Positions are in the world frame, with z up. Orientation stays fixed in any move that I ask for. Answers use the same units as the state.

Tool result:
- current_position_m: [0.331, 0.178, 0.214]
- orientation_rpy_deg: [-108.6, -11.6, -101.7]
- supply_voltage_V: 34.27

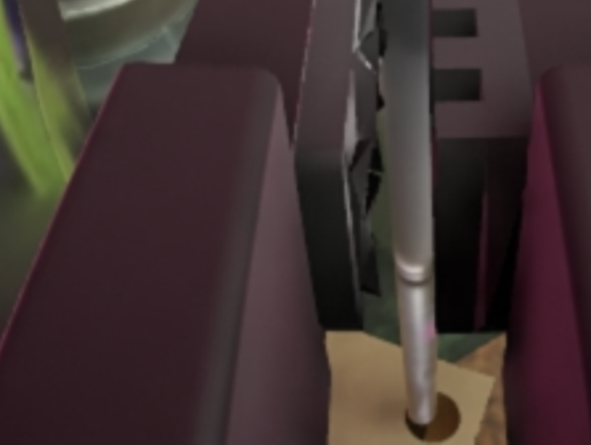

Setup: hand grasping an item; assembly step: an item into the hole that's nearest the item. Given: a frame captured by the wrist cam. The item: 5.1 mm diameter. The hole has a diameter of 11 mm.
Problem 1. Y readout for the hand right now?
0.178

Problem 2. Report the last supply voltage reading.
34.27 V
